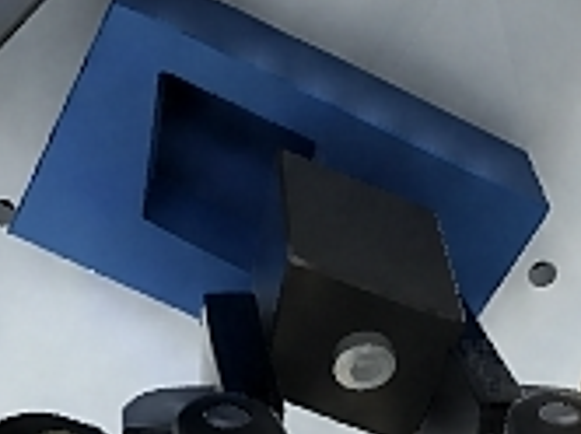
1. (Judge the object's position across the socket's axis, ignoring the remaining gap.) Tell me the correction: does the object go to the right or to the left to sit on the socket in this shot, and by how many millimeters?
To the left, 16.5 millimeters
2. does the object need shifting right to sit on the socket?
no
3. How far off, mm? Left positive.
-16.5 mm
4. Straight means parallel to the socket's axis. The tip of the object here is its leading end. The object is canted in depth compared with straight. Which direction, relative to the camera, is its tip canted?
Toward the camera
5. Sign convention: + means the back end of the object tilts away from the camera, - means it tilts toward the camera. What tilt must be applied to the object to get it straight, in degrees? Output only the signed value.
-10
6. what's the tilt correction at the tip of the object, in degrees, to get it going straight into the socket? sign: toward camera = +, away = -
-10°
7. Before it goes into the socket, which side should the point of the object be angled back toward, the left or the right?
It should be angled back toward the right.
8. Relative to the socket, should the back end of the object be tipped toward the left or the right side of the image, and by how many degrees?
Toward the left side, 5 degrees
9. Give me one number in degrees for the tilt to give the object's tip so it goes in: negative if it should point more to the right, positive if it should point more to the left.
-5°
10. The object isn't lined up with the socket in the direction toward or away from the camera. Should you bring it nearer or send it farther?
Nearer
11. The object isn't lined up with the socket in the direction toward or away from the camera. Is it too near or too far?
Too far
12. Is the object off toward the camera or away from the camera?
away from the camera
